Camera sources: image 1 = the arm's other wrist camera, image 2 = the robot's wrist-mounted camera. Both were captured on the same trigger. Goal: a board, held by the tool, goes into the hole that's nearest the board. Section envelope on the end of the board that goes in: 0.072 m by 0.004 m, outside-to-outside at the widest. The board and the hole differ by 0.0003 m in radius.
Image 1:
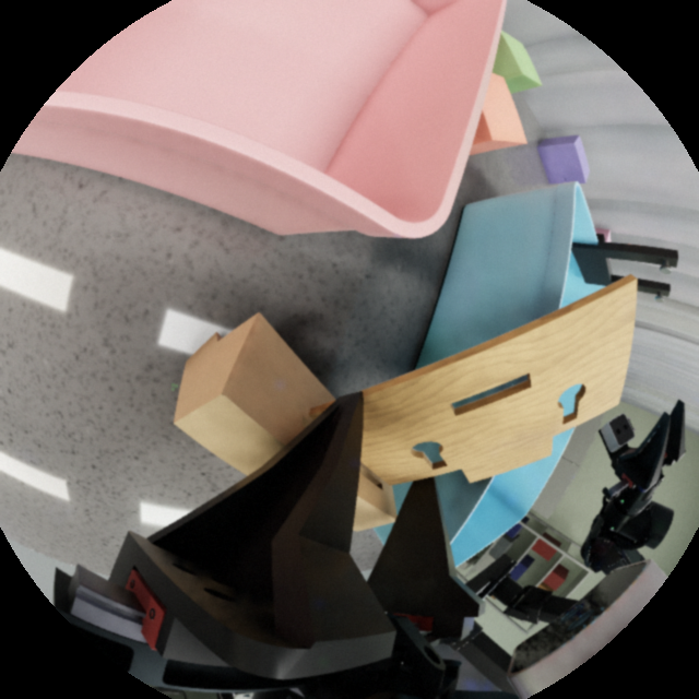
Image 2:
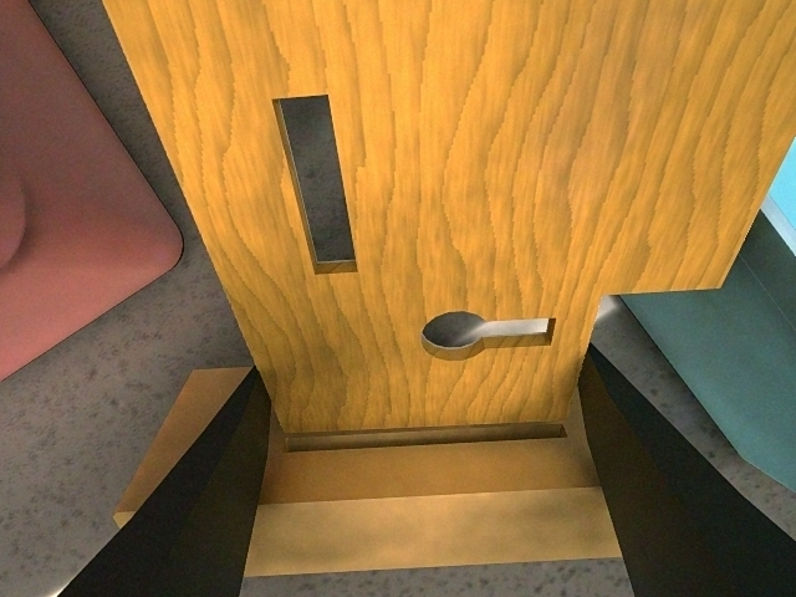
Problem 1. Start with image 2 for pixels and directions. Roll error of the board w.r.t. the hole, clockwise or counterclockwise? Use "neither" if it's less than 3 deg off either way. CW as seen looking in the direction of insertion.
neither

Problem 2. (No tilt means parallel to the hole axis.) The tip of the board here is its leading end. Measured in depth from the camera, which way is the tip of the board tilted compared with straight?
Away from the camera

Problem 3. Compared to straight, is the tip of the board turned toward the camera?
No

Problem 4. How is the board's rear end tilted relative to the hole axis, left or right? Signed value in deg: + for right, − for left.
-1

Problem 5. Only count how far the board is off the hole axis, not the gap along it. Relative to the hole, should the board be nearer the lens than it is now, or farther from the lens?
Nearer

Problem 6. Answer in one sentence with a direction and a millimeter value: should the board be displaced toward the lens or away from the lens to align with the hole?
It should be displaced 2.2 mm toward the lens.
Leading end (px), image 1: x=356, y=454
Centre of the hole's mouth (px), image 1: x=349, y=461
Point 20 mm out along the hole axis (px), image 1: x=388, y=446
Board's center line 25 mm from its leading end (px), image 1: x=405, y=442
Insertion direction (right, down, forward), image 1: [-0.86, 0.45, 0.25]
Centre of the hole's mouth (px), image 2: x=424, y=437
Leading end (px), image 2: x=423, y=420
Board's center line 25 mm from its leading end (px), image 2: x=418, y=355
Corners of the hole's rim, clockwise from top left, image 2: x=285, y=438, x=562, y=423, x=568, y=437, x=281, y=452
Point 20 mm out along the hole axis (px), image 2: x=422, y=378
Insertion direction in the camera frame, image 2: [0.05, 0.86, 0.51]
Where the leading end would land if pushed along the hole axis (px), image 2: x=423, y=431
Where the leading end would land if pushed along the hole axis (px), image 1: x=349, y=457
